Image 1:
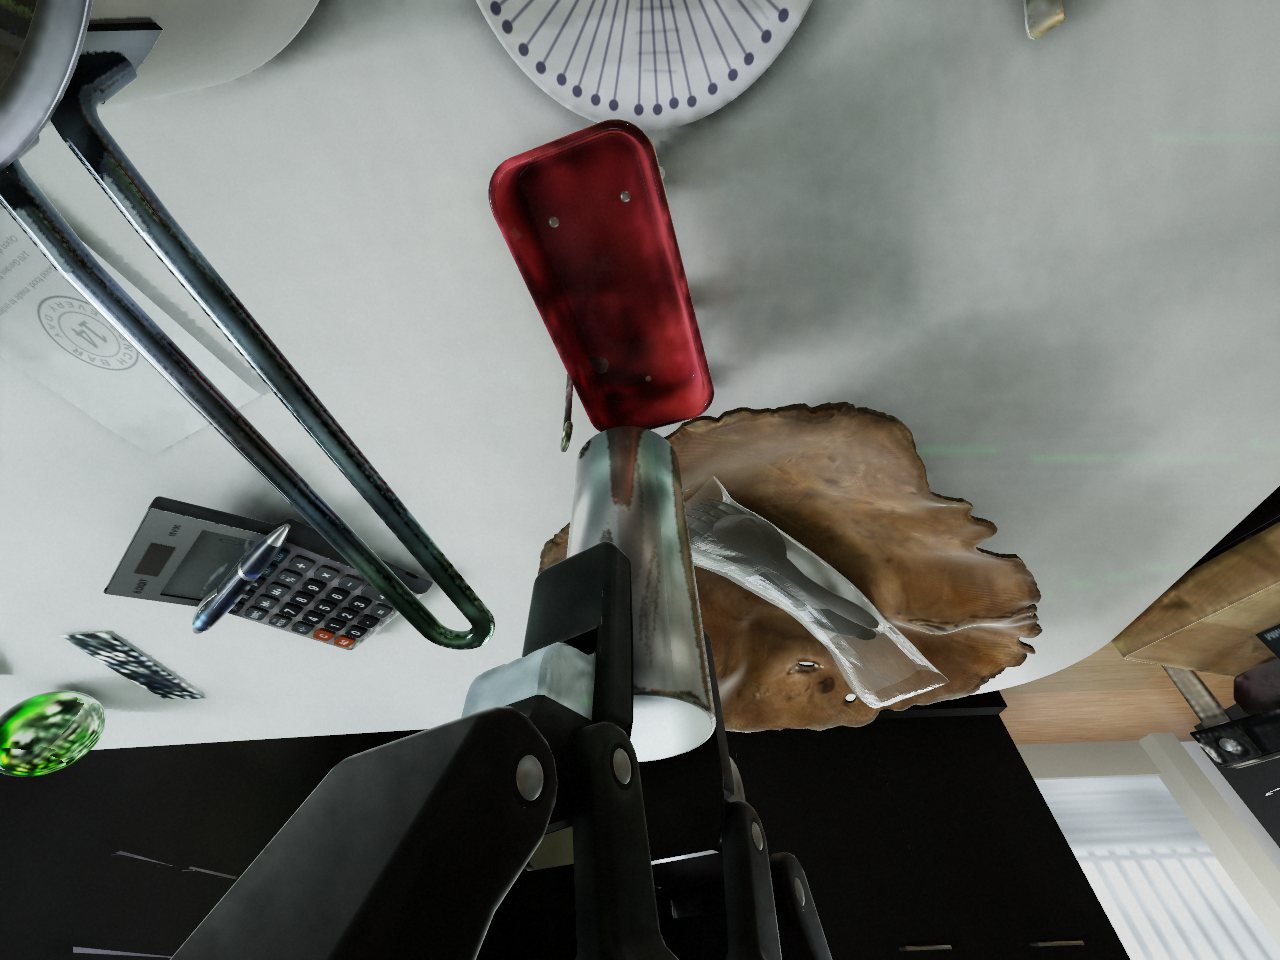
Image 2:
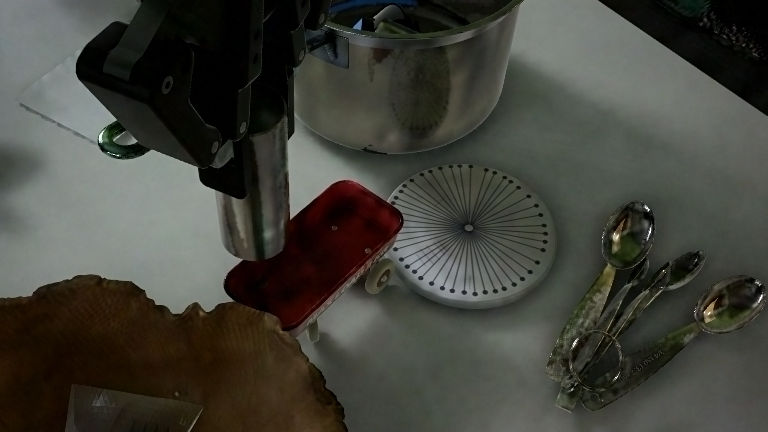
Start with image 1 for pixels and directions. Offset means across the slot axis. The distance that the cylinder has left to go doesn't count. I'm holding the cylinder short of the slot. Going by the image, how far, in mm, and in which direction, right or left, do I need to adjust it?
3.8 mm, left
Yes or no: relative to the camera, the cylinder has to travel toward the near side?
Yes
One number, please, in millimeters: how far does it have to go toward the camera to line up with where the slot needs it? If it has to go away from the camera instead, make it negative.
+33.3 mm
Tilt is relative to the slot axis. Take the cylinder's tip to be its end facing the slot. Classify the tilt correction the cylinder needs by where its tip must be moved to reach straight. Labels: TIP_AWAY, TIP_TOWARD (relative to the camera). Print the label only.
TIP_TOWARD
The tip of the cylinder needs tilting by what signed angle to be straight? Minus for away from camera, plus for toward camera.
+2°
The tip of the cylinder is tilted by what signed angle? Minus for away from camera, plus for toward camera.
-2°
